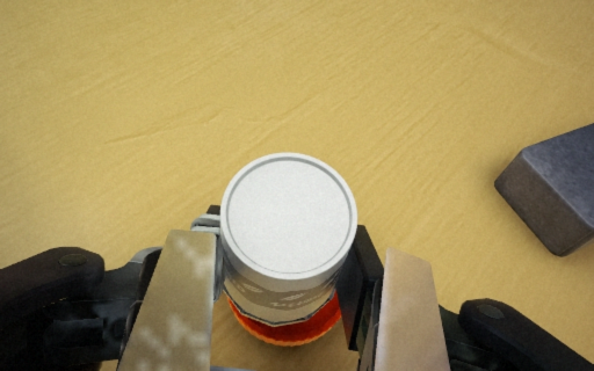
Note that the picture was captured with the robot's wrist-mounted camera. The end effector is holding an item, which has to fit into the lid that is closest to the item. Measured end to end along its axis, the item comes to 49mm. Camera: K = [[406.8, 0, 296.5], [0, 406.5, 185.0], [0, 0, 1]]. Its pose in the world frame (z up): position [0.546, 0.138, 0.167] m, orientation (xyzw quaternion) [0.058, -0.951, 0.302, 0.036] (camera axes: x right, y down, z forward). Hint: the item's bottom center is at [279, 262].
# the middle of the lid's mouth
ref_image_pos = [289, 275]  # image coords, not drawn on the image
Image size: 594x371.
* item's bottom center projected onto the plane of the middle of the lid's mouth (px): [277, 278]
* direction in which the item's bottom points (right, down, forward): [-0.09, 0.45, 0.89]

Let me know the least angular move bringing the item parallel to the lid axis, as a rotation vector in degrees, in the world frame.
[8, 0, 0]

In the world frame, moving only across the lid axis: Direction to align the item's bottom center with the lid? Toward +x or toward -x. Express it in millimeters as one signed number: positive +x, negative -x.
-4.7

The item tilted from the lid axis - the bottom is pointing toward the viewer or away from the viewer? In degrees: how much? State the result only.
8° away

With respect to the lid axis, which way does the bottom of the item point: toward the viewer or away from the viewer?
away

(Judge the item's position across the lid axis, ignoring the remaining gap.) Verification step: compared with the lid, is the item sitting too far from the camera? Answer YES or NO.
NO

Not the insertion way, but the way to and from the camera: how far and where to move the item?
2.2 mm farther from the camera

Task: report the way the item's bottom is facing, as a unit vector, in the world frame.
[0.00, -0.14, -0.99]
